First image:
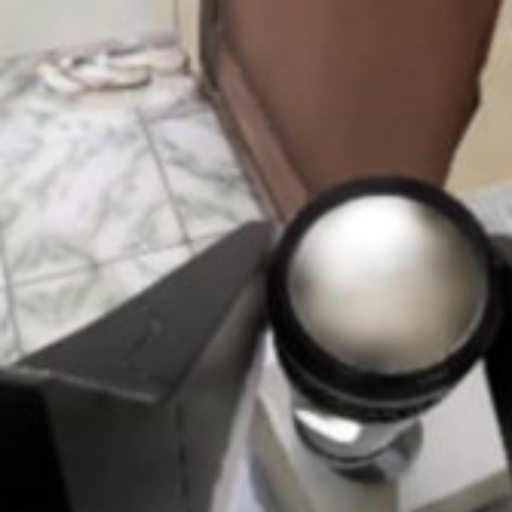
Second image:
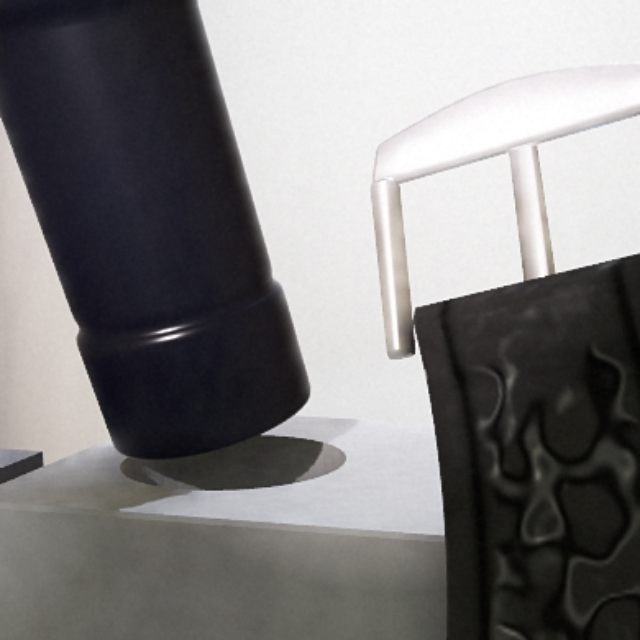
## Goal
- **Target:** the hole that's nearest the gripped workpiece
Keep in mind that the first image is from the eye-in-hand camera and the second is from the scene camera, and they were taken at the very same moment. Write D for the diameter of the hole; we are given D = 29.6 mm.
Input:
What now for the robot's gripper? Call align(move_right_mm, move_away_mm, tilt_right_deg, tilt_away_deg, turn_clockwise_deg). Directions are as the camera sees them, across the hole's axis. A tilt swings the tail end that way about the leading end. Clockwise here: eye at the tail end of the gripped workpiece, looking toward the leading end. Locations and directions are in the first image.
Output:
align(6.8, -0.1, -1, 16, 0)
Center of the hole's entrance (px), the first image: (368,432)
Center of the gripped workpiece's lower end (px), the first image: (346,417)
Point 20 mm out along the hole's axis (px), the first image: (380,399)
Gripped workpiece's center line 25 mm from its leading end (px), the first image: (351,398)
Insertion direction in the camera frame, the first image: [-0.12, 0.73, 0.67]
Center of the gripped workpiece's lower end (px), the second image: (215,417)
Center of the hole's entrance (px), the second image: (236,459)
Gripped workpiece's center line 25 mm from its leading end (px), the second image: (160,245)
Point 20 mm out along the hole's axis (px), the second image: (232,313)
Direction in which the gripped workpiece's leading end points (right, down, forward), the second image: [0.18, 0.91, 0.37]
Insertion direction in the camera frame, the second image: [-0.03, 0.98, 0.19]
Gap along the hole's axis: 5 mm
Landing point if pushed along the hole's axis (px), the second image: (216,449)
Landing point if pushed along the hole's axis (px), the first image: (344,424)

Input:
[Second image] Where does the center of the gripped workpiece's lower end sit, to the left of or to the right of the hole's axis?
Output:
Left
